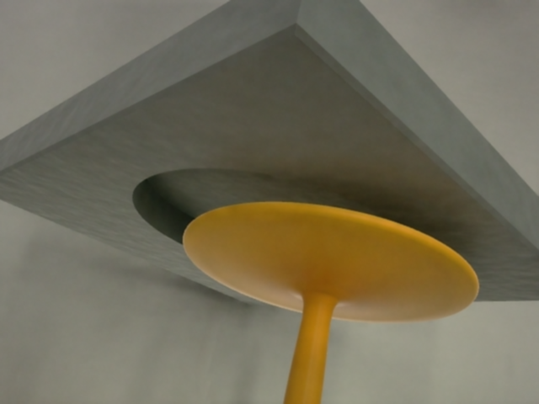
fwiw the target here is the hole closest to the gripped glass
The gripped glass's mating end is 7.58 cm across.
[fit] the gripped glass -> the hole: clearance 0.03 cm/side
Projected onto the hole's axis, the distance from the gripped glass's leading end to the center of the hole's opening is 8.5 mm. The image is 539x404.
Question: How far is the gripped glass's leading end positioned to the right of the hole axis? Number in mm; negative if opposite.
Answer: 17

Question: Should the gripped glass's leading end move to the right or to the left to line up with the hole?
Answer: Left

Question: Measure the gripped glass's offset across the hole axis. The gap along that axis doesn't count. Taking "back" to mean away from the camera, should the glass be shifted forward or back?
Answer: back

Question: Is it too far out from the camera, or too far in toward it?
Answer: Too far in toward the camera, 6 mm.

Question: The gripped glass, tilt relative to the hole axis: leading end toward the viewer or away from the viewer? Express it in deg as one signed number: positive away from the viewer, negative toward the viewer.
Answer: 3.3

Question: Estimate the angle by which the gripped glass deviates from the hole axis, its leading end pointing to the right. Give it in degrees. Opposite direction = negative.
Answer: 0.4

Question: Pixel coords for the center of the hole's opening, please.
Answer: x=266, y=234

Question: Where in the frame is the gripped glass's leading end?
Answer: x=324, y=269

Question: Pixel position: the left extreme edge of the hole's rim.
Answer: x=135, y=208

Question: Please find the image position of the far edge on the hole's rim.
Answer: x=265, y=271

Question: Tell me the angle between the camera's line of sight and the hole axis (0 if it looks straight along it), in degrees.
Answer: 70.6°

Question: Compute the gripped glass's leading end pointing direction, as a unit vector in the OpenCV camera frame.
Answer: [0.20, -0.88, 0.44]

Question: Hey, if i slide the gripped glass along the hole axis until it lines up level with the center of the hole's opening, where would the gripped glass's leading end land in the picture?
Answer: x=329, y=239

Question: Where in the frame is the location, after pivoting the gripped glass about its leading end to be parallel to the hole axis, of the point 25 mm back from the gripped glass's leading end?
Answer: x=308, y=365

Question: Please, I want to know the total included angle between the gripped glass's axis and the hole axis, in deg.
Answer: 3.3°
